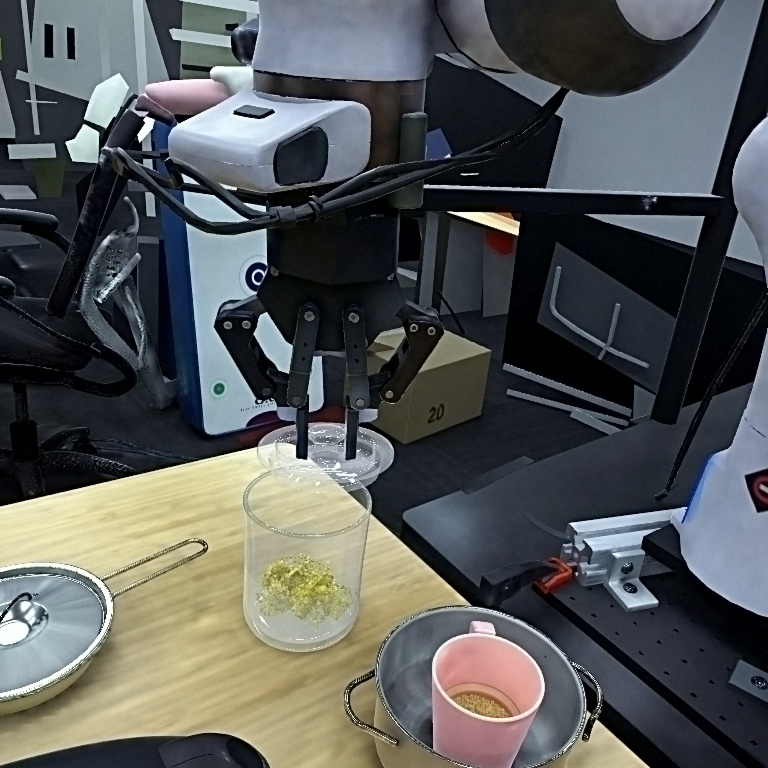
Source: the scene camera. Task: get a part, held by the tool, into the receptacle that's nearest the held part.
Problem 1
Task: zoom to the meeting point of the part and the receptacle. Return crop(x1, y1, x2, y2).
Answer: crop(140, 380, 450, 690)
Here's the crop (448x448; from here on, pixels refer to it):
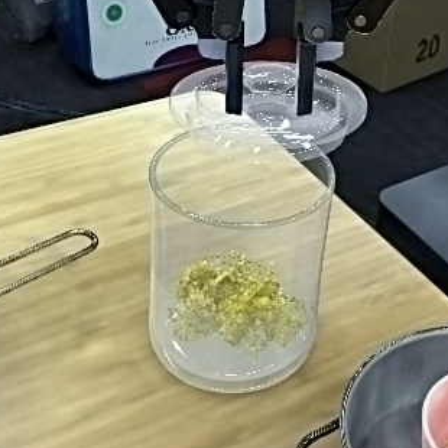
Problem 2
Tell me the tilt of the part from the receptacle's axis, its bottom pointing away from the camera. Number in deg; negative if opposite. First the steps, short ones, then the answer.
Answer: If it were straight, the part would be seen about 59° from end-on
It's seen about 67° from end-on
Its rear end leans 67 - 59 = 8° further from the camera, so its bottom points nearer to the camera
=> -8
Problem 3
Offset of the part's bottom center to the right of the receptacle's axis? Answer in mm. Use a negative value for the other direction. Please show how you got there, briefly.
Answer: Bottom at (267, 131), receptacle at (243, 170)
Gap along the axis ≈ 23.4 mm
Pushed straight in, it lands at (264, 174)
Its miss has a component of 21.7 px to the right
Scale that way ≈ 2.16 px/mm
Offset = 21.7 / 2.16 = 10.0 mm
=> 10.0
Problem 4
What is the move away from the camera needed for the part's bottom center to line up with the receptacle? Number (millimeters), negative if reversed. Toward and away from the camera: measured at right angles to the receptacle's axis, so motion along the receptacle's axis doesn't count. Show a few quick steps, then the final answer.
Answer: Bottom at (267, 131), receptacle at (243, 170)
Gap along the axis ≈ 23.4 mm
Pushed straight in, it lands at (264, 174)
Its miss has a component of 3.5 px nearer to the camera
Scale that way ≈ 1.2 px/mm
Offset = 3.5 / 1.2 = 2.9 mm
=> 2.9
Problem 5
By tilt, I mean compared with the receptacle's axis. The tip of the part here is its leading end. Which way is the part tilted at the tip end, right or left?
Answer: Right
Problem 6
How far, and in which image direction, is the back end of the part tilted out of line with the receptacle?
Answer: 2° to the left
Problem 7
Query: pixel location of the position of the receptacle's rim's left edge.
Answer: (154, 165)
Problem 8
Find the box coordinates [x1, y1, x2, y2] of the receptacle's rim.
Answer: [154, 124, 329, 222]
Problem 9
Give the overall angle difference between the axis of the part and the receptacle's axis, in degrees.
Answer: 8
